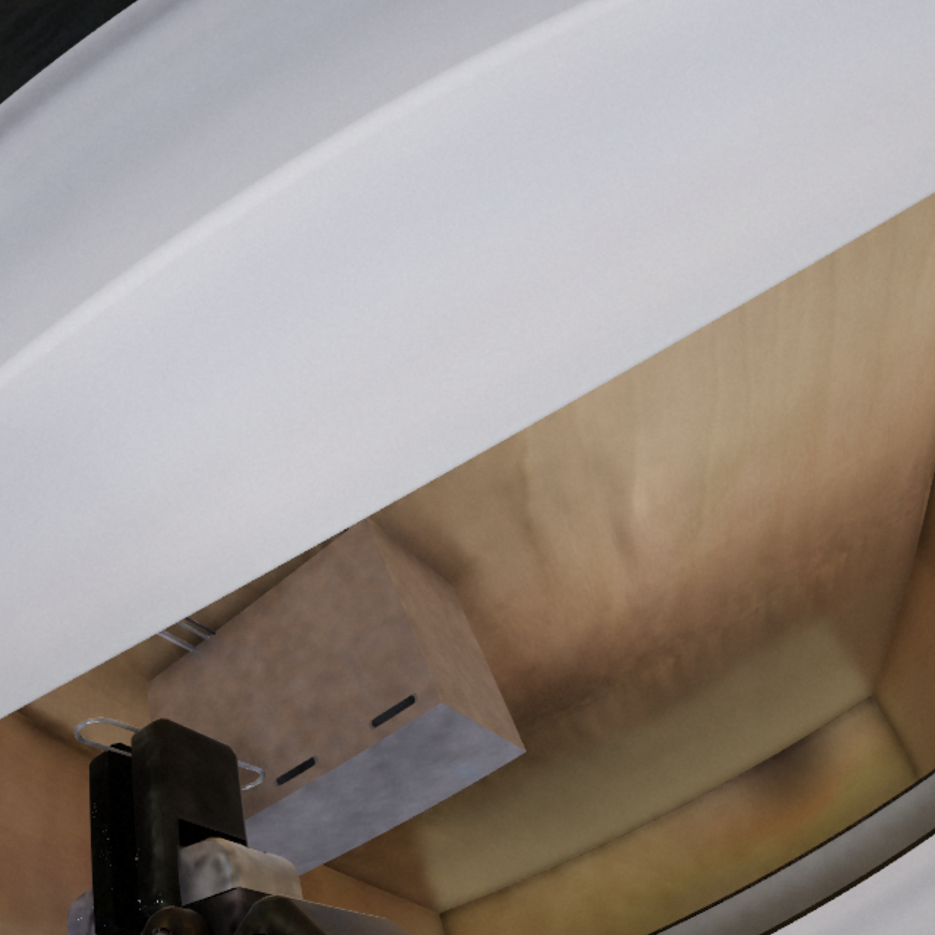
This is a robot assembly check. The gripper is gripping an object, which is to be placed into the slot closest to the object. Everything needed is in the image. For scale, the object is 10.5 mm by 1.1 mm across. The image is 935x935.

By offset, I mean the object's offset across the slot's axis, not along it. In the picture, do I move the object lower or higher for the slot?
Move it higher in the picture.

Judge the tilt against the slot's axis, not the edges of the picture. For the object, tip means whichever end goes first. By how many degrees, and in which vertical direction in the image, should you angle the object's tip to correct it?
2.1° down

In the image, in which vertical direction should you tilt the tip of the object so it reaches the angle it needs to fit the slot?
Down

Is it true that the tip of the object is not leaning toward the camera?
Yes
